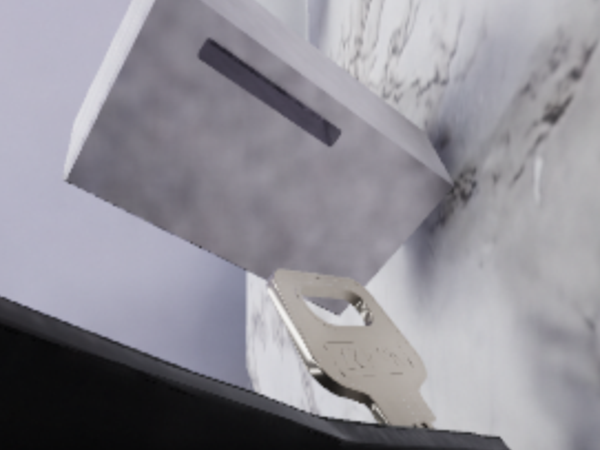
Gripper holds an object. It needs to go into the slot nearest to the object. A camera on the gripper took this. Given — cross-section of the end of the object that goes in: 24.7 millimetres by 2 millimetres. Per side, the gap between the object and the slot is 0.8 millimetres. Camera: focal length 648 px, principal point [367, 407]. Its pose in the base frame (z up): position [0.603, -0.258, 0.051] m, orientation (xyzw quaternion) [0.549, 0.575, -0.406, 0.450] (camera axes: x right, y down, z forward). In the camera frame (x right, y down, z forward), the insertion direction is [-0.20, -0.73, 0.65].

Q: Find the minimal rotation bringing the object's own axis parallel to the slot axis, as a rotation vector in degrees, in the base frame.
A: [18, -17, 16]

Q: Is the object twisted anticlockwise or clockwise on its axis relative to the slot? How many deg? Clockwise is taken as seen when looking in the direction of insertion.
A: clockwise, 1 degree

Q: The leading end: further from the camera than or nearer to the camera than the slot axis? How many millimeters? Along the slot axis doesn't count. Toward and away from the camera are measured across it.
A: further, 12 mm

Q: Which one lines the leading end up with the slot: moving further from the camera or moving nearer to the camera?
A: nearer

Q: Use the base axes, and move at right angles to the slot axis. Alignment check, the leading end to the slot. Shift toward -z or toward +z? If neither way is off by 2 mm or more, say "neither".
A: +z

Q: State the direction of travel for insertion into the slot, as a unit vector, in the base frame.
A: [-0.68, -0.73, 0.00]

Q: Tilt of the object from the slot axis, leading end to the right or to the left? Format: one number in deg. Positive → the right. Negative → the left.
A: -18

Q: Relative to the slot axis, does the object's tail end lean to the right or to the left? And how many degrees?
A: right, 18 degrees

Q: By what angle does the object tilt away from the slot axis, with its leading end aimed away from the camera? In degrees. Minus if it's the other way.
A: -24

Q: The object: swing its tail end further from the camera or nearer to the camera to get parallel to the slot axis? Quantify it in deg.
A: nearer, 24 degrees

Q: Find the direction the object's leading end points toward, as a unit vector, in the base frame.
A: [-0.79, -0.45, 0.41]
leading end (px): [313, 277]
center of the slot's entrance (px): [274, 96]
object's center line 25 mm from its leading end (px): [407, 418]
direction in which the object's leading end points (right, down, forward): [-0.52, -0.81, 0.26]
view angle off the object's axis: 63 degrees
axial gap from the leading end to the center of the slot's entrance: 33 mm
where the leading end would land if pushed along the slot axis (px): [286, 164]
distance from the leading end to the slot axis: 12 mm
